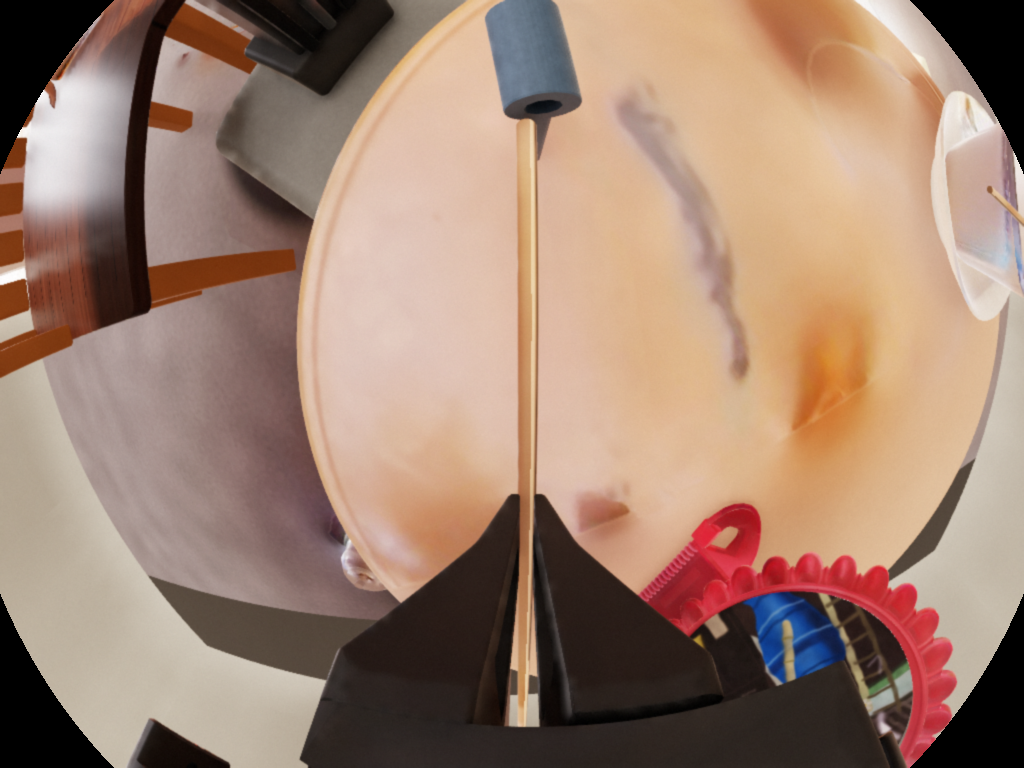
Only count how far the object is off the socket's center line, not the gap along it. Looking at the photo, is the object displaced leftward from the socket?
Yes

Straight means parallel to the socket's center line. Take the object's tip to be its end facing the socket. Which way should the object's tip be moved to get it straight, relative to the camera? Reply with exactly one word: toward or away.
toward

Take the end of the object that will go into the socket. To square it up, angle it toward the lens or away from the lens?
Toward the lens

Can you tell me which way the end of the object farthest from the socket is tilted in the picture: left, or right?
Left

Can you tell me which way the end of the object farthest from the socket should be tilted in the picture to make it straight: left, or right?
Right

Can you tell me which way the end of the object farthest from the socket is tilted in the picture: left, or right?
Left

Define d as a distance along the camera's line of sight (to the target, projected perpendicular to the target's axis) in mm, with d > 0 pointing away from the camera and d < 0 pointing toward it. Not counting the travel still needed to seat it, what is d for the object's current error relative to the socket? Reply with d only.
5.7
